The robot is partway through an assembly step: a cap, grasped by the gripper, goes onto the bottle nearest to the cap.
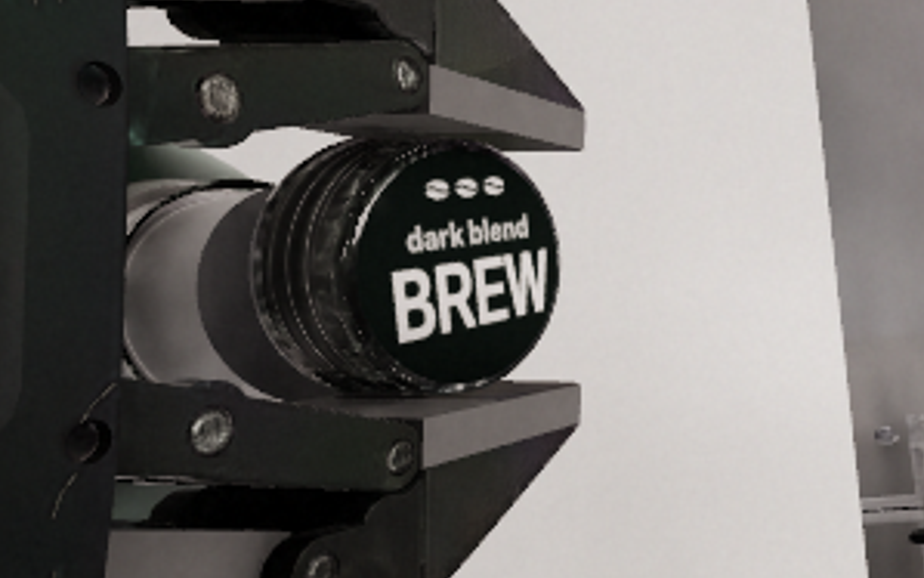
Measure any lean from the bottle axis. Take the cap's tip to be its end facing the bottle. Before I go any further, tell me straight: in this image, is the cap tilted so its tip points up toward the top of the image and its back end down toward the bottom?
Yes

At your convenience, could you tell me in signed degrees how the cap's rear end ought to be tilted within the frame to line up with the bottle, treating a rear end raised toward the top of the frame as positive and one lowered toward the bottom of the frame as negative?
+8°

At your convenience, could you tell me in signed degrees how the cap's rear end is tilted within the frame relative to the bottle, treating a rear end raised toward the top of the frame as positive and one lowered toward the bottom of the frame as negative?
-8°

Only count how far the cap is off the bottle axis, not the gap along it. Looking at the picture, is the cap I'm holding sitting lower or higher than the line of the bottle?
higher

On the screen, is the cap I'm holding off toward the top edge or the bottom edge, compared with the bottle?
top

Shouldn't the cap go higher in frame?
No

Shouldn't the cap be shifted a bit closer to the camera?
Yes

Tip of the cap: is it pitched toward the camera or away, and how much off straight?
Away, 2°
